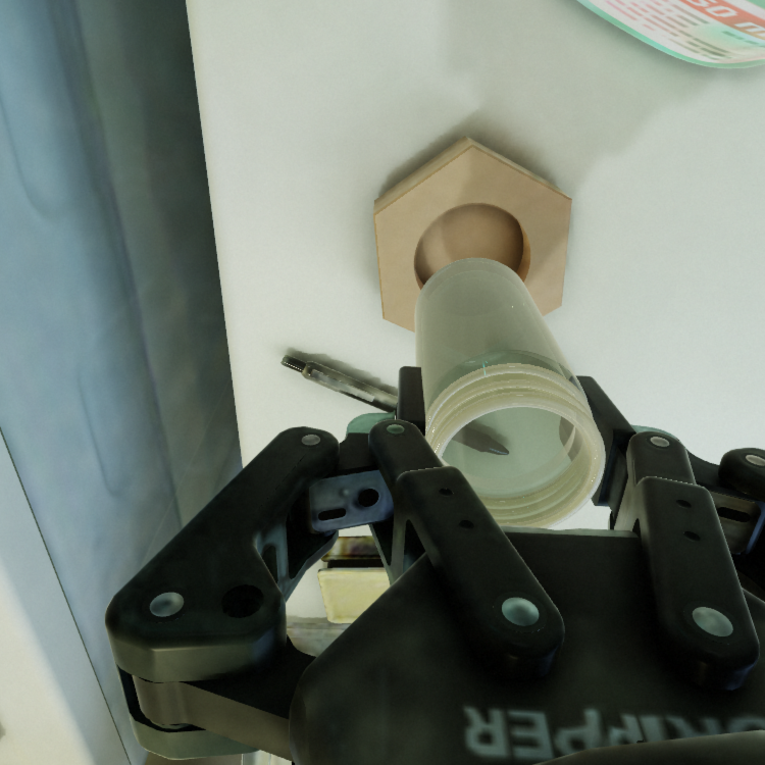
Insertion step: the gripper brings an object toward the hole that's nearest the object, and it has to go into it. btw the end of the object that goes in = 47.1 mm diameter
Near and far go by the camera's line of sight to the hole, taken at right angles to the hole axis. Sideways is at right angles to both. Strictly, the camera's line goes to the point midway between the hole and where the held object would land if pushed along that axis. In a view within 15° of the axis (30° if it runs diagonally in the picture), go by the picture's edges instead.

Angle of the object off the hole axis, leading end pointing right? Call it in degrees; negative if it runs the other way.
+1
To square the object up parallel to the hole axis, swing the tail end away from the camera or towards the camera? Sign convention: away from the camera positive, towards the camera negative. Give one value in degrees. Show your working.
Leading end at (471, 312)
50 mm back along its center line: (486, 367)
If it were straight, that would be at (490, 373)
The difference has a component of 7.1 px towards the camera
At about 2.55 px/mm, that's 7.1 / 2.55 = 2.8 mm
Its tail end leans asin(2.8 / 50) = 3° that way, so its leading end points away from the camera
Final answer: +3
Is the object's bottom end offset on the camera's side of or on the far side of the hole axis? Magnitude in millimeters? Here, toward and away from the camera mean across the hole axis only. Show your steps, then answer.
Leading end at (471, 312), hole at (472, 262)
Gap along the axis ≈ 29.3 mm
Pushed straight in, it lands at (463, 285)
Its miss has a component of 18.6 px away from the camera
Scale that way ≈ 2.09 px/mm
Offset = 18.6 / 2.09 = 8.9 mm
Final answer: far side, 8.9 mm
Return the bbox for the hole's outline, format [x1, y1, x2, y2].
[413, 202, 530, 316]
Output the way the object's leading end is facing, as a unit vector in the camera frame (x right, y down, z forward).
[0.02, -0.50, 0.86]
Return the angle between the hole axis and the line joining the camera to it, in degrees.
21°
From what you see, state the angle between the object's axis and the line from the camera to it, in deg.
22°
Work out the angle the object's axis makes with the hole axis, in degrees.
3°
